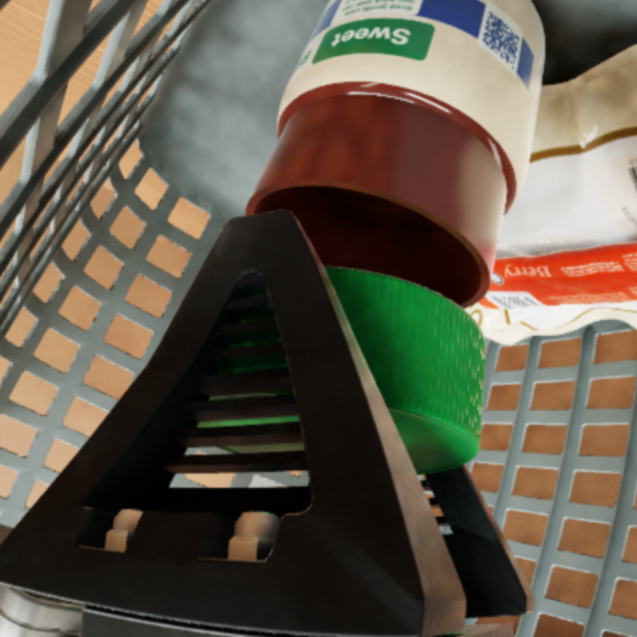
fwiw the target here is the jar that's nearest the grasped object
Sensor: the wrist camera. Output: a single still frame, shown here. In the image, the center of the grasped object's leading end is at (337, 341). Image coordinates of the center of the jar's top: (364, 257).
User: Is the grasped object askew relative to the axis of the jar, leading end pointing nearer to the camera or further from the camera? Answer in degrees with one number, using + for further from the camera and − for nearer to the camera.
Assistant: 8

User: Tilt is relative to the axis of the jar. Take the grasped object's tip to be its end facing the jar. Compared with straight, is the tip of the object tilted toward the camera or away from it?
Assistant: The tip is tilted 8° away from the camera.

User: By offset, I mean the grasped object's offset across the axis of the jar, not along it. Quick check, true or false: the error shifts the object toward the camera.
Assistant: False

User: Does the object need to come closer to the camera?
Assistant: Yes.

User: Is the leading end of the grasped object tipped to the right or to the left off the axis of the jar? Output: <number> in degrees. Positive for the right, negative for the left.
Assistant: -12

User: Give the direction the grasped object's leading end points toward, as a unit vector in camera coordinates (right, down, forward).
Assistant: [0.14, -0.86, 0.48]

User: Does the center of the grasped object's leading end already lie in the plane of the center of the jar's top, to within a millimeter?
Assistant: no
